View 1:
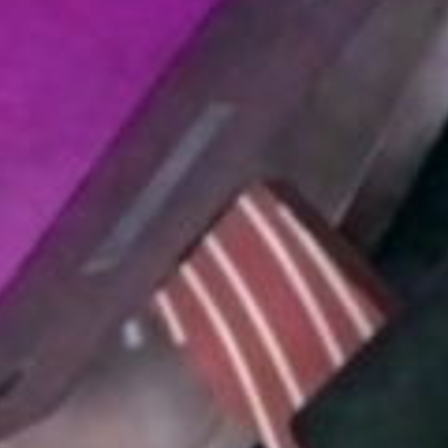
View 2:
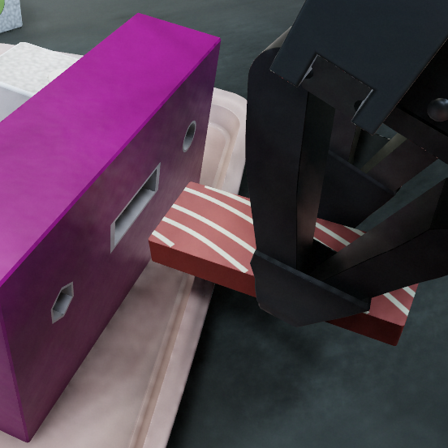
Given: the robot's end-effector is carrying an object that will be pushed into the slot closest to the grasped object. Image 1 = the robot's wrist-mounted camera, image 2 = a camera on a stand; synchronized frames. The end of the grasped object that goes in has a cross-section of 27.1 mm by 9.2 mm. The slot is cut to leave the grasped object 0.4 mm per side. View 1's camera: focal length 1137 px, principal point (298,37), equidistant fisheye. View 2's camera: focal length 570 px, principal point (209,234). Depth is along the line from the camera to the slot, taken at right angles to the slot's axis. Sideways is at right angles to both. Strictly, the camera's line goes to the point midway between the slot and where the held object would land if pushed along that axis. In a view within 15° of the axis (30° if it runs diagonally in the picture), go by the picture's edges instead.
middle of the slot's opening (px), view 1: (158,189)
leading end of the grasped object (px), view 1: (215,240)
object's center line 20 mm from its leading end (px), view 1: (303,341)
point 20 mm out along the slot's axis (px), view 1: (257,278)
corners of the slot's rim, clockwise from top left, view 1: (201,117), (225,117), (119,254), (91,262)
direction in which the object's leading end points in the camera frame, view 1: [-0.64, -0.66, 0.38]
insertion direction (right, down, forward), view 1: [-0.74, -0.62, 0.26]
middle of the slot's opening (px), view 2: (136,205)
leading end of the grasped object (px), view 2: (170,219)
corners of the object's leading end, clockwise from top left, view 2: (189,180), (191,202), (149,260), (145,239)
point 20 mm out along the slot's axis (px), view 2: (196,228)
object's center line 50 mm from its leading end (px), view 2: (330,270)
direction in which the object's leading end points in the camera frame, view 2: [-0.90, -0.29, 0.33]
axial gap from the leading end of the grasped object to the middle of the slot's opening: 11.4 mm
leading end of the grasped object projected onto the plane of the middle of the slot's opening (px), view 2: (136,206)
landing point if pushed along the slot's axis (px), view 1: (159,190)
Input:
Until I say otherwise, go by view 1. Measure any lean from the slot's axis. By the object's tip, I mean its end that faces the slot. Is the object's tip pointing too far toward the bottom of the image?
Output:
No
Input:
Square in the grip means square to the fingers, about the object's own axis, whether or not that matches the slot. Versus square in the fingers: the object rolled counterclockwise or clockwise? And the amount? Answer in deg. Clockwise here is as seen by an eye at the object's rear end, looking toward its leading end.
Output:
counterclockwise, 6°
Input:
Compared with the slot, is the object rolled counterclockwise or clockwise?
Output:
counterclockwise
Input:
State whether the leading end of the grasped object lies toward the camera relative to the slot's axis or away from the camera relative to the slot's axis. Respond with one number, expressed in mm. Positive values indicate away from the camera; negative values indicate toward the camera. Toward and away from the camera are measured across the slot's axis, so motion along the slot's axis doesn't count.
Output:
0.4
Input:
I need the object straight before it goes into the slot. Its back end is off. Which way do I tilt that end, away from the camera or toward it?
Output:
Away from the camera.
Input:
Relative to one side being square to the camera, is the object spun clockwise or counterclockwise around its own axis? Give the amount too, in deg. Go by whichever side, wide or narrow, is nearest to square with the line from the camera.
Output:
counterclockwise, 26°
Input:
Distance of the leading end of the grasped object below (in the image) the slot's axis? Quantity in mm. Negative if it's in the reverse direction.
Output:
0.0
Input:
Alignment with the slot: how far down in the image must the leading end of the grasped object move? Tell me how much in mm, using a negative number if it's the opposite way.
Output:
0.0
